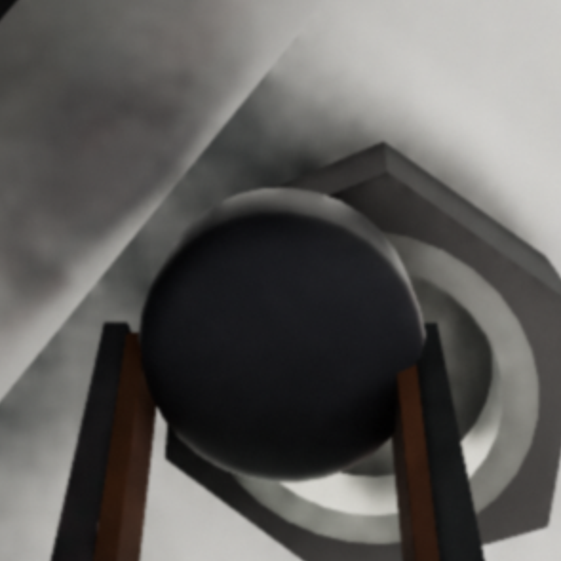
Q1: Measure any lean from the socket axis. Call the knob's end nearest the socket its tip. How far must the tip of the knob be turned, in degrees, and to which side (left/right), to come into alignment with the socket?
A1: 5 degrees, right

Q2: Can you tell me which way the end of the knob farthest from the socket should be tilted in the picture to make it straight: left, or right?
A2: Left

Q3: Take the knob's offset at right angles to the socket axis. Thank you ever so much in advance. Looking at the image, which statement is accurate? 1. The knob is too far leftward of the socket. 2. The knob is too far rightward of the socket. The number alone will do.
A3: 1

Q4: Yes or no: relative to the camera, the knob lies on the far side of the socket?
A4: No

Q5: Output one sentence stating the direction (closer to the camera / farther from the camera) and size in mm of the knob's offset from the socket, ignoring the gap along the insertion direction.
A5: The knob is 16.8 mm closer to the camera.

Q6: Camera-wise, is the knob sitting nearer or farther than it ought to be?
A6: nearer
